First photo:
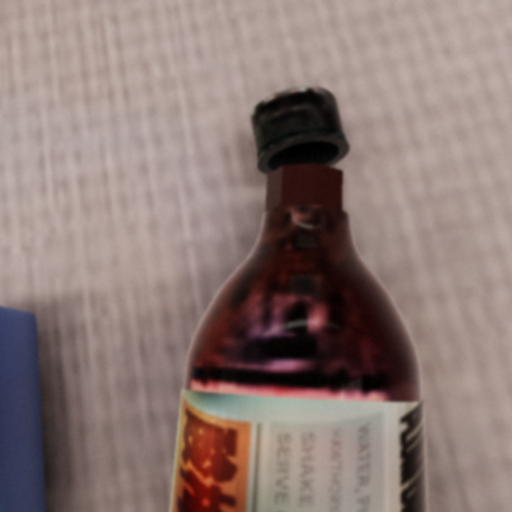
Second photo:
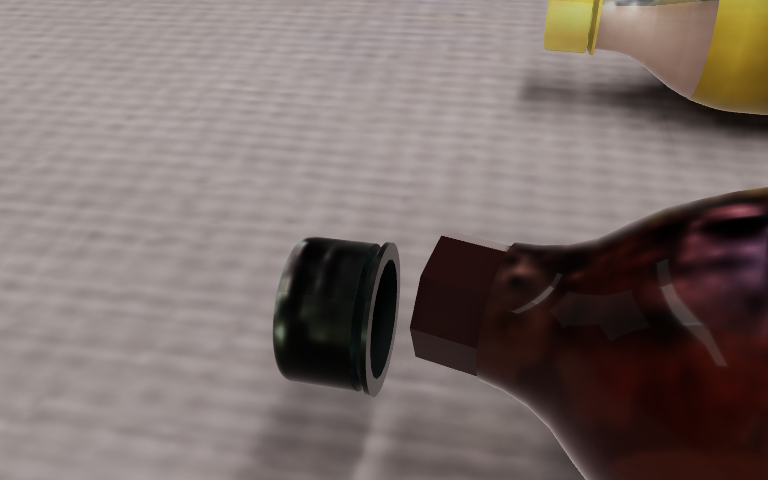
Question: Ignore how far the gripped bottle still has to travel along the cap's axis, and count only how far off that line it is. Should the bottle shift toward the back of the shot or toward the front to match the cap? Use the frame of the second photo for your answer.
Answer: Toward the back
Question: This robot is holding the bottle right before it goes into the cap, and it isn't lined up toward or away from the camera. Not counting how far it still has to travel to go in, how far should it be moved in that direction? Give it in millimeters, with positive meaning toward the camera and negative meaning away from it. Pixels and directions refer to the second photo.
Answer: -7 mm
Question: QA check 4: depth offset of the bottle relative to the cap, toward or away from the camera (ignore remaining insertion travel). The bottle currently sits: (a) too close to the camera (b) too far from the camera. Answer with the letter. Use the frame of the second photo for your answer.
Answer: a
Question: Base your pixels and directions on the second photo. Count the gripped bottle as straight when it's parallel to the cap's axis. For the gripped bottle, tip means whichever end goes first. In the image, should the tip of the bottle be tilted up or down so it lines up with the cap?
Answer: down
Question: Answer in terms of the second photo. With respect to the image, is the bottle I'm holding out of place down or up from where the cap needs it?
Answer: up
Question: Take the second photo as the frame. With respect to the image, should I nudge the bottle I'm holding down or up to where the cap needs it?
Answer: down
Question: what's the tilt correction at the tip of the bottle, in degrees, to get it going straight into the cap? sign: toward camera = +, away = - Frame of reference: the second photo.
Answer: +10°
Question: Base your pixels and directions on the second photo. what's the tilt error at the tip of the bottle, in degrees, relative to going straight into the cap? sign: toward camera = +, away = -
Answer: -10°
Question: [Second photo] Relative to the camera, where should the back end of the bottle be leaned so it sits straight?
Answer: Away from the camera
